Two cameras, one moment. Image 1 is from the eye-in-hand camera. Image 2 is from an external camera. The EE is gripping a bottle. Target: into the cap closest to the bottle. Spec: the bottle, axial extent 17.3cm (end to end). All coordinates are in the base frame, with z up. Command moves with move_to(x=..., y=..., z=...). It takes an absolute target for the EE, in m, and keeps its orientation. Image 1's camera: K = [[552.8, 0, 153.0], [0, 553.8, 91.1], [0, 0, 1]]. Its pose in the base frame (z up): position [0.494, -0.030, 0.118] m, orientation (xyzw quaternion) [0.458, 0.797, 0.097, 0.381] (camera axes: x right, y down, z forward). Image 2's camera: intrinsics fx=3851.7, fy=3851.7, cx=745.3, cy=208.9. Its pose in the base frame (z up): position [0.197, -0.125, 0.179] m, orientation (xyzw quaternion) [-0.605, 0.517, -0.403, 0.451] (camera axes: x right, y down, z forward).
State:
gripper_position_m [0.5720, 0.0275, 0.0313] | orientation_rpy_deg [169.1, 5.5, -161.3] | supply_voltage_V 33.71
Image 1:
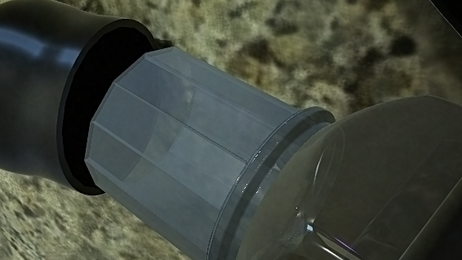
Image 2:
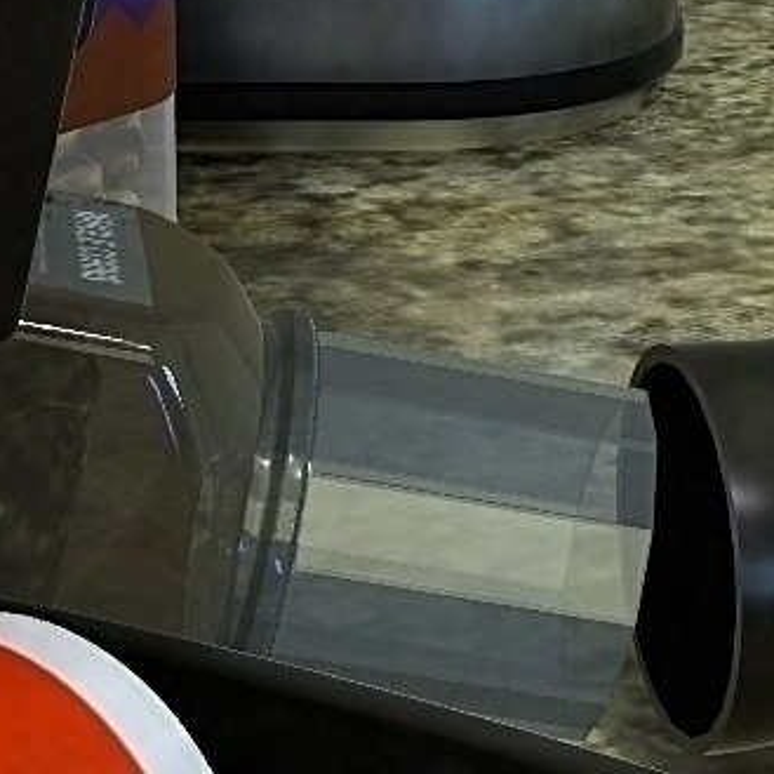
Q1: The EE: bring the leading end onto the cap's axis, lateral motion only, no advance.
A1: move_to(x=0.5693, y=0.0262, z=0.0331)
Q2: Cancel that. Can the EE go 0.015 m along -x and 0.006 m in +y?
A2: move_to(x=0.5570, y=0.0335, z=0.0313)
